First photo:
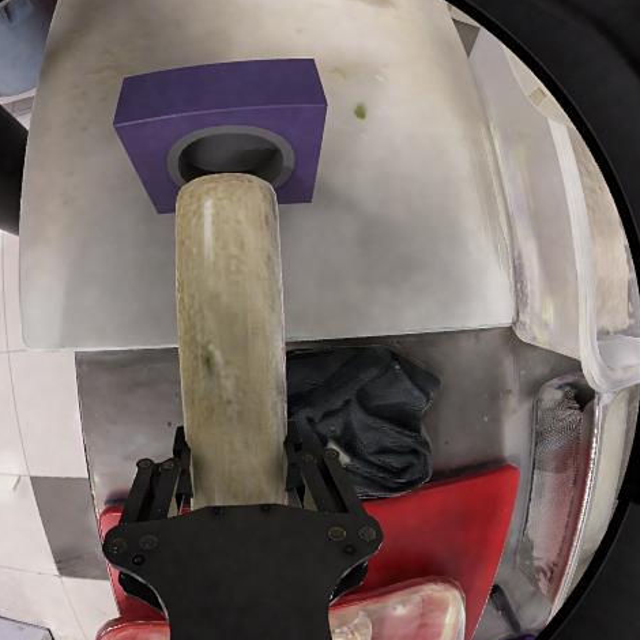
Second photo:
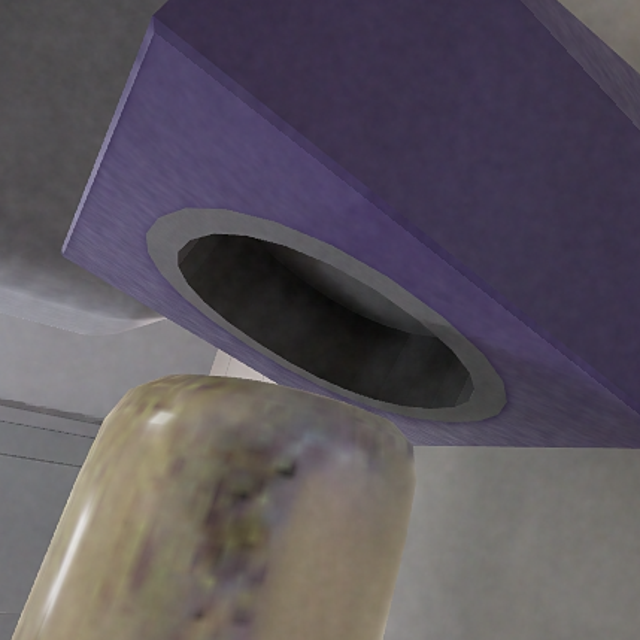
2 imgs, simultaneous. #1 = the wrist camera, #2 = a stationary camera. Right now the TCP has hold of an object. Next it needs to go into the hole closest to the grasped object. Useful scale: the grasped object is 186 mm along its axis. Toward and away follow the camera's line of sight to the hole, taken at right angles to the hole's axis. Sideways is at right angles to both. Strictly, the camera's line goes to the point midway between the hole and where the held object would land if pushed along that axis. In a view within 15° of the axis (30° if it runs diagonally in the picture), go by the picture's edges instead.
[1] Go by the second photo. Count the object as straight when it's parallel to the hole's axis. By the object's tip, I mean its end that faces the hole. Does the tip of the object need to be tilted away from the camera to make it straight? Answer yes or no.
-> yes
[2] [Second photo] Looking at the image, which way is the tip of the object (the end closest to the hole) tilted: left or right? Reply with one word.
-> left
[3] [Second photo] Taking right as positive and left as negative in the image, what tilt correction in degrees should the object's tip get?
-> 14°
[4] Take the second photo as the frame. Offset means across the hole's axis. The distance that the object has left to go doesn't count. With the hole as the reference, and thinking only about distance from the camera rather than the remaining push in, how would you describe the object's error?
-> Further from the camera than the target
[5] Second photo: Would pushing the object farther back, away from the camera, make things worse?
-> Yes
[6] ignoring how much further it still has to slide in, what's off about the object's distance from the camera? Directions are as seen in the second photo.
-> it's too far
